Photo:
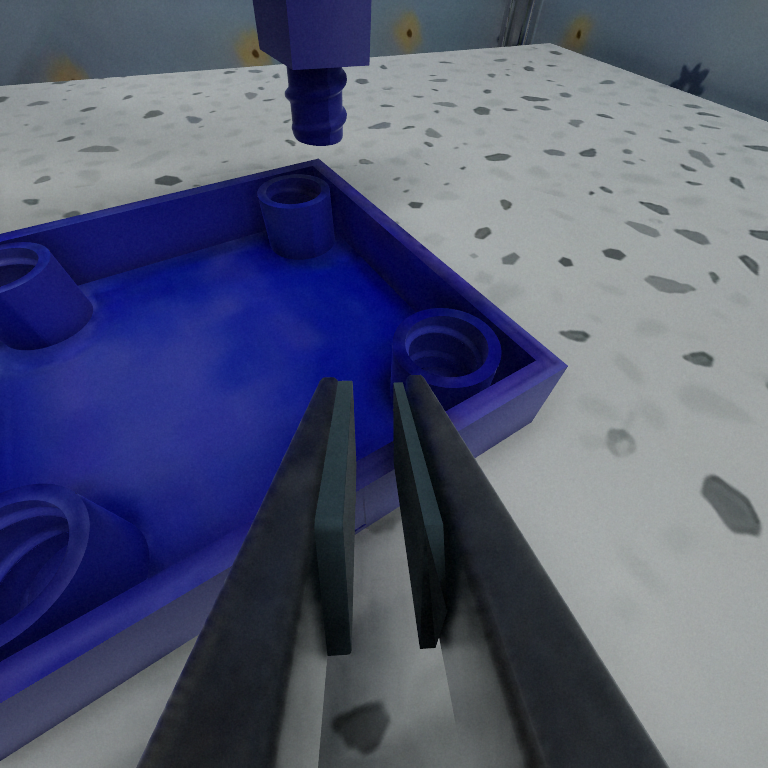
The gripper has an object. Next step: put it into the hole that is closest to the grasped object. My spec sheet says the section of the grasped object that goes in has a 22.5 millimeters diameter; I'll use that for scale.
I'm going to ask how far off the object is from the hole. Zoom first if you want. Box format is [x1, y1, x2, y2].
[160, 0, 470, 310]
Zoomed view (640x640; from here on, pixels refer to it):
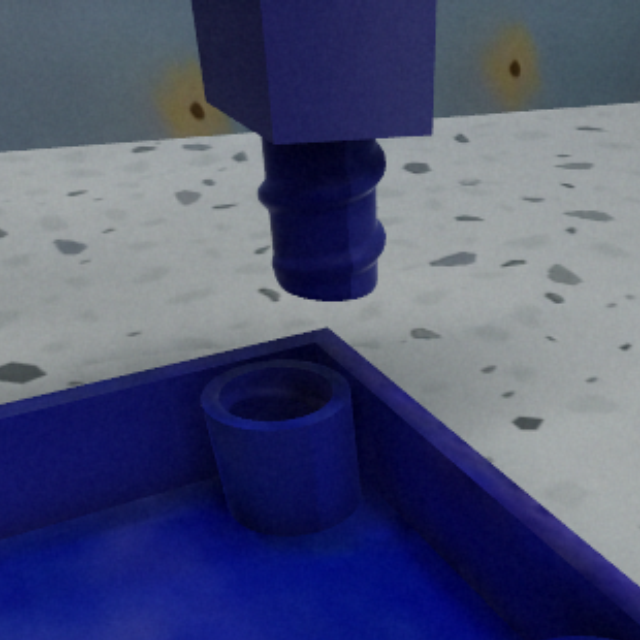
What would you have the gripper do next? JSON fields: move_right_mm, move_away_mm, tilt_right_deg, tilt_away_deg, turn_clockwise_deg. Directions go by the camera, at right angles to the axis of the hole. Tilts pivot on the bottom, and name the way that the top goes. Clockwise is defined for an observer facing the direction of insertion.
{"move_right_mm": -13.9, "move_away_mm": -2.5, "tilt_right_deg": -4, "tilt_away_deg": -1, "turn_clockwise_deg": 0}
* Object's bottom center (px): (327, 283)
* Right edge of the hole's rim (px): (333, 388)
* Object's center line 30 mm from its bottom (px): (315, 83)
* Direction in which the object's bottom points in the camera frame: [-0.07, 0.62, 0.78]
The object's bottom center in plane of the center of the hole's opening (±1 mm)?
No
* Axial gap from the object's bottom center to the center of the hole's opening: 19.7 mm
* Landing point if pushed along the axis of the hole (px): (338, 383)
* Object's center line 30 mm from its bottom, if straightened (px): (304, 84)
